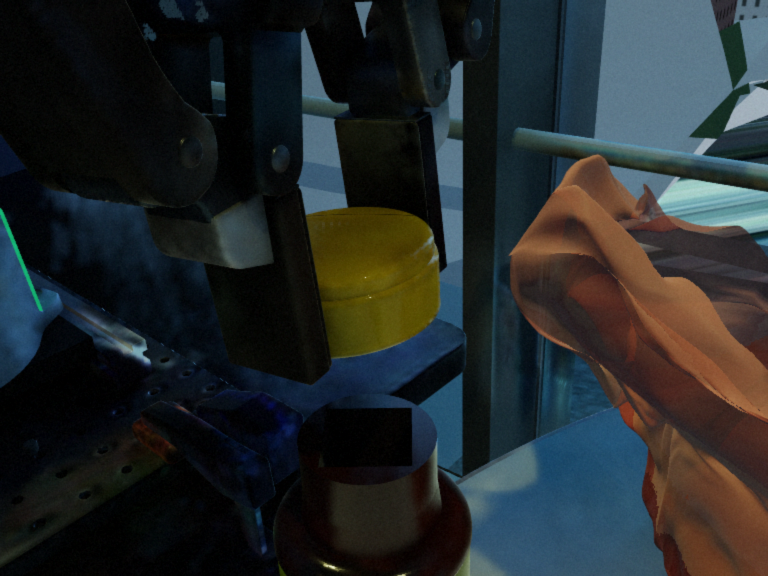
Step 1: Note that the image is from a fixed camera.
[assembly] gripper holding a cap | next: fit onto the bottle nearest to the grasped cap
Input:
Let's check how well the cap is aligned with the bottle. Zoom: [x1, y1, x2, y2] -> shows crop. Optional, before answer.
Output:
[170, 110, 630, 570]
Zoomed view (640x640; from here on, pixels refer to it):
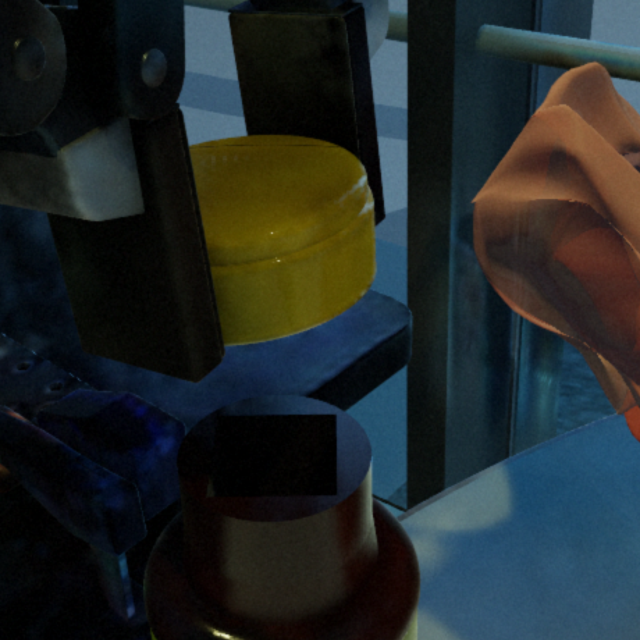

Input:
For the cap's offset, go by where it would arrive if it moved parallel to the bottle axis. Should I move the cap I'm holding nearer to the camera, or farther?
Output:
I should move it nearer.

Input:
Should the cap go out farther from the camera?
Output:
No

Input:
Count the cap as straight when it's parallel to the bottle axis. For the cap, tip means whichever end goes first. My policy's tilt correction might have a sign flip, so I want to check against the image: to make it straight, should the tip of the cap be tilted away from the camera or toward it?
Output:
The tip should be tilted away from the camera.

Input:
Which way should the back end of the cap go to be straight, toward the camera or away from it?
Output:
Toward the camera, by 3°.

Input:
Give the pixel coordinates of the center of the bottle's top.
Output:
(274, 453)

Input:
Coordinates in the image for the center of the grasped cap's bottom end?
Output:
(246, 276)

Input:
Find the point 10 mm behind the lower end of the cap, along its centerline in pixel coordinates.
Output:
(237, 218)

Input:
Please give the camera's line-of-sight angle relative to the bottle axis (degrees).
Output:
50

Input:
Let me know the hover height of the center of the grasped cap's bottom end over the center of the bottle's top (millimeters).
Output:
34

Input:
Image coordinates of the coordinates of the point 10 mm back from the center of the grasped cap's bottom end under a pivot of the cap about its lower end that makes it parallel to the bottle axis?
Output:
(242, 219)

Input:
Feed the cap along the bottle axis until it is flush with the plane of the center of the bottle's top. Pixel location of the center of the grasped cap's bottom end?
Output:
(259, 450)
